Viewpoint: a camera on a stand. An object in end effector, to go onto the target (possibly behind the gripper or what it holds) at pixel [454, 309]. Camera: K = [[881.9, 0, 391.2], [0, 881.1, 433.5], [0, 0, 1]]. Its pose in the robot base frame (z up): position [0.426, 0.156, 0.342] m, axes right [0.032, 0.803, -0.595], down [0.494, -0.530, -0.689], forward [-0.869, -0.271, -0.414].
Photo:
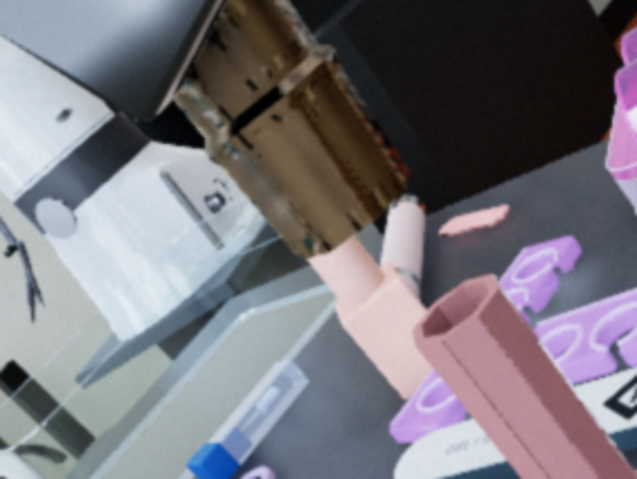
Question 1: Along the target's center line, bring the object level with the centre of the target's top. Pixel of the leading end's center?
(436, 319)
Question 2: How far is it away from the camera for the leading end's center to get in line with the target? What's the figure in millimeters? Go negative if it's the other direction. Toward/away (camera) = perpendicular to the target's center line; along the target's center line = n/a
-1.1
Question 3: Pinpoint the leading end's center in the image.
(354, 215)
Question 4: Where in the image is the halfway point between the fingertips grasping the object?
(227, 11)
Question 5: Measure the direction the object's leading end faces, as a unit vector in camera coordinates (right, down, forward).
[0.58, 0.70, 0.42]
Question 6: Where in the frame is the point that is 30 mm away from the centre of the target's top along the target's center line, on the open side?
(301, 107)
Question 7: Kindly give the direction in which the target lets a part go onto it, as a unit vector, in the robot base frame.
[0.00, 0.00, -1.00]
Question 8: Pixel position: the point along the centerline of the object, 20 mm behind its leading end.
(245, 68)
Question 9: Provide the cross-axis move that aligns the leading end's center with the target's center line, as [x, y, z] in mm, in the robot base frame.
[0.7, 2.8, 0.0]
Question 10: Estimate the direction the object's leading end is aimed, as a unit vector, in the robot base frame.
[0.00, -0.02, -1.00]
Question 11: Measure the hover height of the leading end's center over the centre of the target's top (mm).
16.8 mm
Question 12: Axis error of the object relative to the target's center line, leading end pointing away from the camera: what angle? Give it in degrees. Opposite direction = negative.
0
